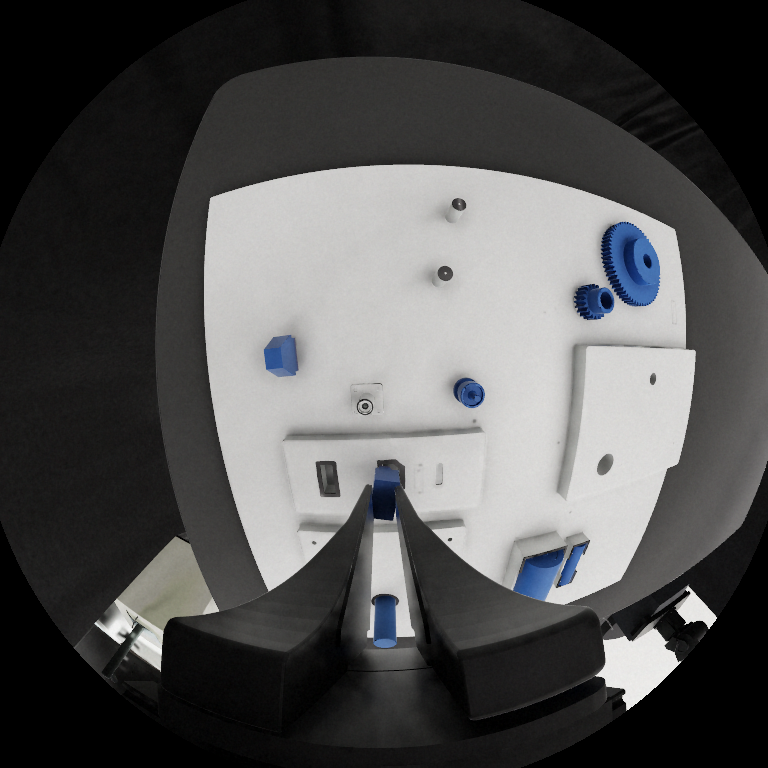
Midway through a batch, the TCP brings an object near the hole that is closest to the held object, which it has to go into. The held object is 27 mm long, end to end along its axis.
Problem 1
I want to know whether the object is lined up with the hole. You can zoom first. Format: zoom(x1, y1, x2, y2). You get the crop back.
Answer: zoom(330, 430, 430, 530)
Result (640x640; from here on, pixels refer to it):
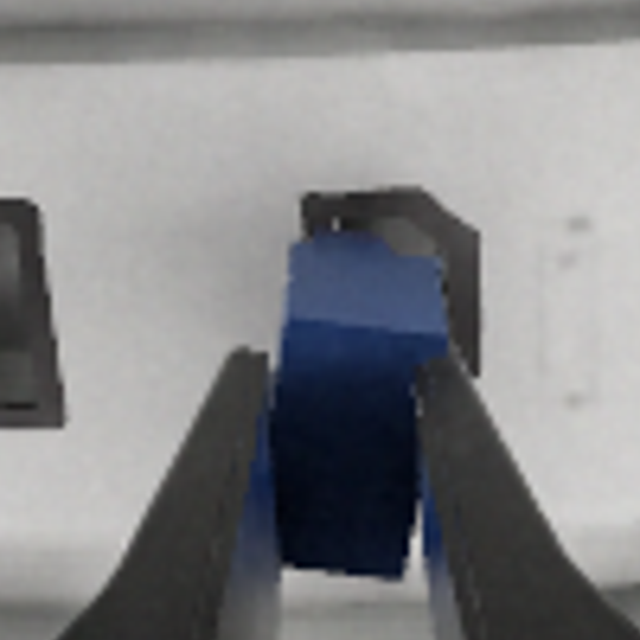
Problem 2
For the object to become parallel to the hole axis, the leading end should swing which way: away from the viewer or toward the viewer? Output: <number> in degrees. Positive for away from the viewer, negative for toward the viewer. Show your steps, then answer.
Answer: Leading end at (344, 318)
20 mm back along its center line: (346, 414)
If it were straight, that would be at (342, 439)
The difference has a component of 24.3 px toward the viewer
At about 10.55 px/mm, that's 24.3 / 10.55 = 2.3 mm
Its back end leans asin(2.3 / 20) = 7° that way, so its leading end points away from the viewer
So: -7
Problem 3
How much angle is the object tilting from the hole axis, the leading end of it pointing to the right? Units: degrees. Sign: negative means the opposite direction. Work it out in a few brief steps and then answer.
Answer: Leading end at (344, 318)
20 mm back along its center line: (346, 414)
If it were straight, that would be at (342, 439)
The difference has a component of 4.3 px to the right
At about 12.85 px/mm, that's 4.3 / 12.85 = 0.3 mm
Its back end leans asin(0.3 / 20) = 1° that way, so its leading end points to the left
So: -1
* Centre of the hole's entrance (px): (393, 309)
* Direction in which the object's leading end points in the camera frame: [-0.01, -0.05, 1.00]
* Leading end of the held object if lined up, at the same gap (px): (393, 319)
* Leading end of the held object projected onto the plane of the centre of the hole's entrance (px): (345, 308)
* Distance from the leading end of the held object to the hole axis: 4.3 mm
